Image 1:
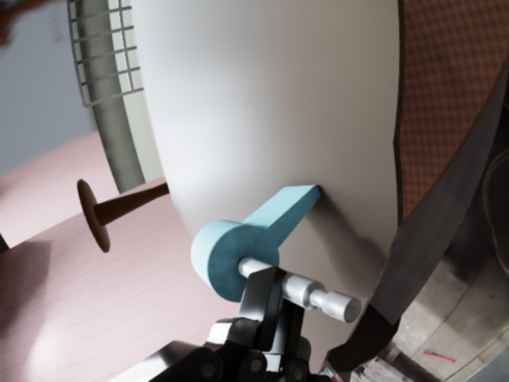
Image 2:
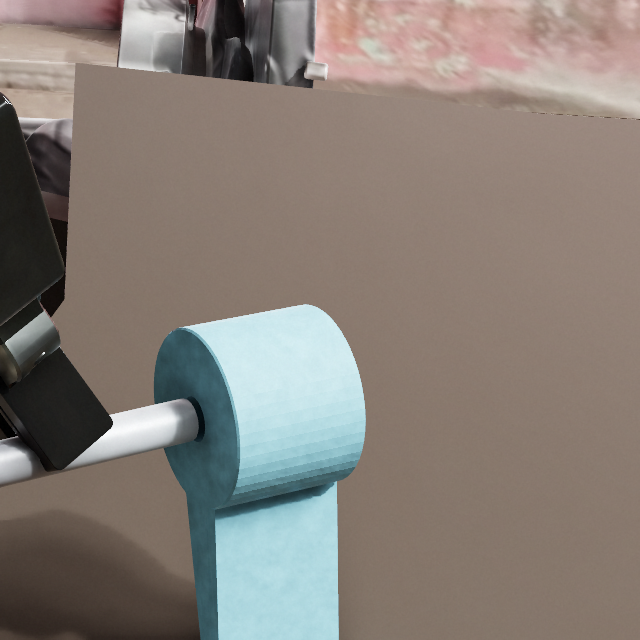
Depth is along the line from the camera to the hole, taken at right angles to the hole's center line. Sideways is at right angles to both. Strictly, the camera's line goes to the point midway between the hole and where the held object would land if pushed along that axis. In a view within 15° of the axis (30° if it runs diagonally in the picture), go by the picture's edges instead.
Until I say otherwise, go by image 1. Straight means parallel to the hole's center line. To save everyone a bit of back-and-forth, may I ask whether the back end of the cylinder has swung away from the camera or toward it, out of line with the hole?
Toward
